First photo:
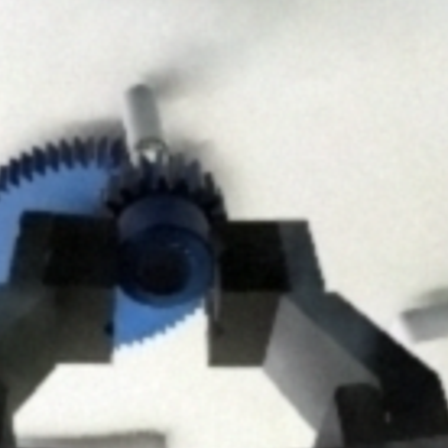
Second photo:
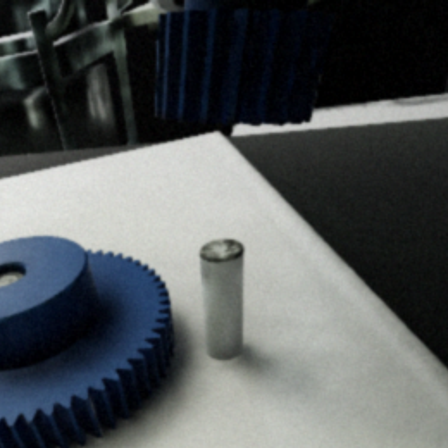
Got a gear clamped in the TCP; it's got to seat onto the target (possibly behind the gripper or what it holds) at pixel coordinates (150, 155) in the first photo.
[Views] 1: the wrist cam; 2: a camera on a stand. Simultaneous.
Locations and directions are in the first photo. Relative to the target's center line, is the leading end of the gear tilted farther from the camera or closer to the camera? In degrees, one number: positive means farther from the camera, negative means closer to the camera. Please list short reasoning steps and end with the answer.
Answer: If it were straight, the gear would be seen about 39° from end-on
It's seen about 27° from end-on
Its tail end leans 39 - 27 = 12° closer to the camera, so its leading end points farther from the camera
So: 12
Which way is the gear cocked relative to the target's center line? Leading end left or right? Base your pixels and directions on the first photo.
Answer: right
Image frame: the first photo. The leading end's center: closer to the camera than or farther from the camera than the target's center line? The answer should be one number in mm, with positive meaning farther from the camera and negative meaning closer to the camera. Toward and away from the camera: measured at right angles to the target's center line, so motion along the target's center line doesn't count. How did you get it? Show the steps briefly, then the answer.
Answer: The first photo: leading end at [160, 207], target at [150, 155]
The second photo: leading end at [231, 116], target at [221, 248]
Let g be the gap along the axis, d the offset away from the first photo's camera, and s the offset to the right in the first photo
s ≈ 0.0 mm
In the first photo it looks 9.1 mm out along the axis: 0.57 g + 0.82 d = 9.1
In the second photo it looks 17.3 mm out along the axis: 0.9 g - 0.18 d - 0.4 s = 17.3
Solving: g = 18.8 mm, d = -2.0 mm
So: -2.0
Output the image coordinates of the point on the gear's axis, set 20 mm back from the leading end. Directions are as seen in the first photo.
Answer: [164, 267]
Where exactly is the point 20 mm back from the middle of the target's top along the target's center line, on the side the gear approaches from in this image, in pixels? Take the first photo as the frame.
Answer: [162, 219]
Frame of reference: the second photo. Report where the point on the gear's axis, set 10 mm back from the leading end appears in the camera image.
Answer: [243, 21]
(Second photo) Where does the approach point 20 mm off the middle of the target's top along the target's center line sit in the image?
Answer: [217, 111]
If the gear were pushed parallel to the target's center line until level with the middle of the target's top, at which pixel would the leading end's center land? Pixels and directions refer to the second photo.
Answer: [232, 245]
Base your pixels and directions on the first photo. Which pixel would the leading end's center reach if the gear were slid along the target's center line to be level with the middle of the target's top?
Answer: [148, 147]
